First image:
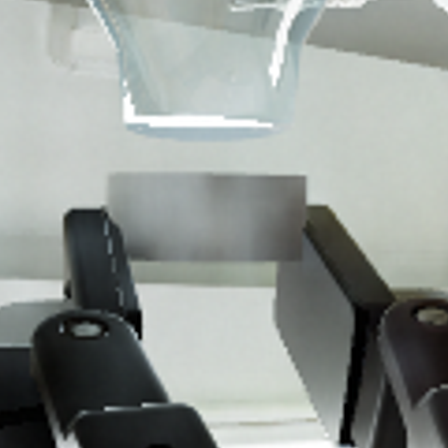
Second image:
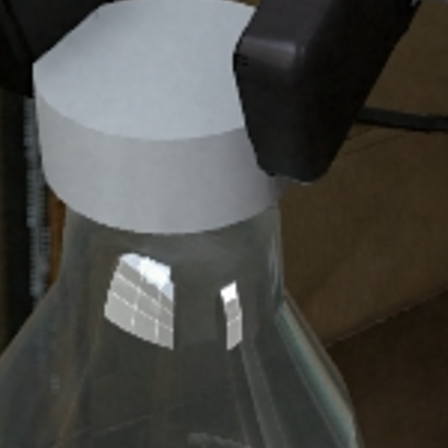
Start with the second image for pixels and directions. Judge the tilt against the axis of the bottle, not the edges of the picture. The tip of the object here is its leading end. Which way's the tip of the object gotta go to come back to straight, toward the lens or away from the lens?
Toward
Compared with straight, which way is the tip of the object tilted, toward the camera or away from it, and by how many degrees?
Away from the camera, 6.5°
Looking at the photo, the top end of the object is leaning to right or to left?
left
